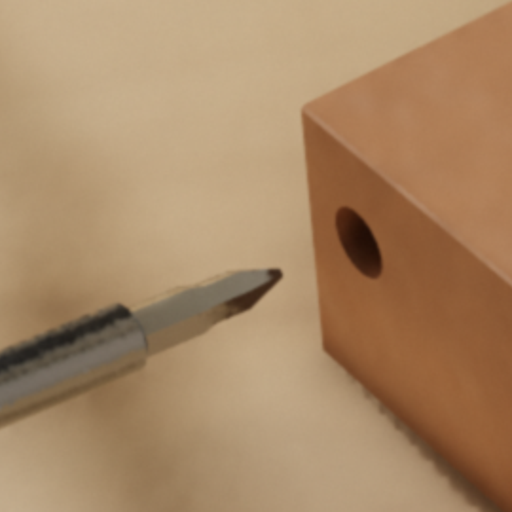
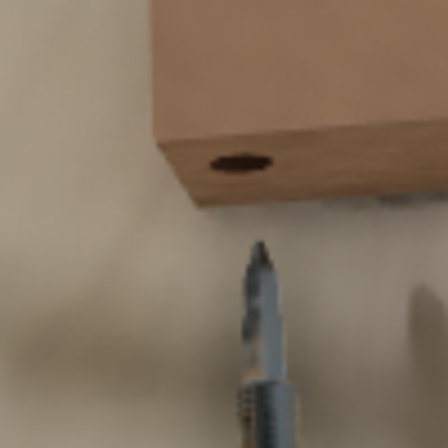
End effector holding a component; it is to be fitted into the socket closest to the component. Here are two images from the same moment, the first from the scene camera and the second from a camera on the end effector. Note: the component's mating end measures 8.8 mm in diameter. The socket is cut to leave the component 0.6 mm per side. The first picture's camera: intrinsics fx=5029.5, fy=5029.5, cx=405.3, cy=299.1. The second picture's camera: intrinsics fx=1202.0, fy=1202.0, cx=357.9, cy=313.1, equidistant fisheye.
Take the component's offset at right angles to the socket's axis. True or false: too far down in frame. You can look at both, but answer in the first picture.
False
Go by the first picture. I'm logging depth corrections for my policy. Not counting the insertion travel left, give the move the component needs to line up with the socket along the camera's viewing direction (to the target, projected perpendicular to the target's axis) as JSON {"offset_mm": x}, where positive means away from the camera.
{"offset_mm": 5}
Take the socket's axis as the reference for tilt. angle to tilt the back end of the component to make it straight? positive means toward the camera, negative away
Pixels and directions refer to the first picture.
-4°
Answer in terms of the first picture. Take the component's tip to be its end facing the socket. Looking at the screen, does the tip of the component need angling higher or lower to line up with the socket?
Higher
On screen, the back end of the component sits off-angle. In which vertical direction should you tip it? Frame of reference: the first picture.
Down
